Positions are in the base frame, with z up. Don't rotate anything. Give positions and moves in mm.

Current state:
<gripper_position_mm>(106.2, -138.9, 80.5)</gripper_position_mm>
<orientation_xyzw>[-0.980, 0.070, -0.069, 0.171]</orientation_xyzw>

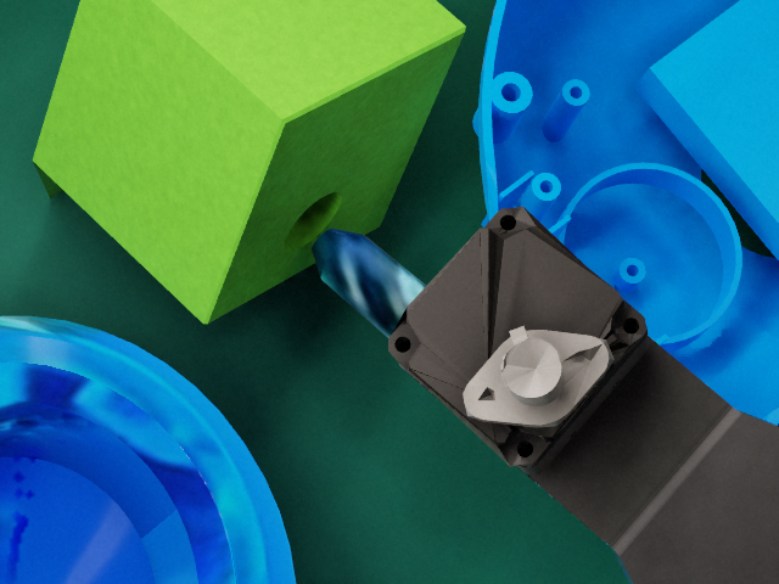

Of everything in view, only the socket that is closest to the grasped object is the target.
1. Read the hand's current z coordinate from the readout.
80.5
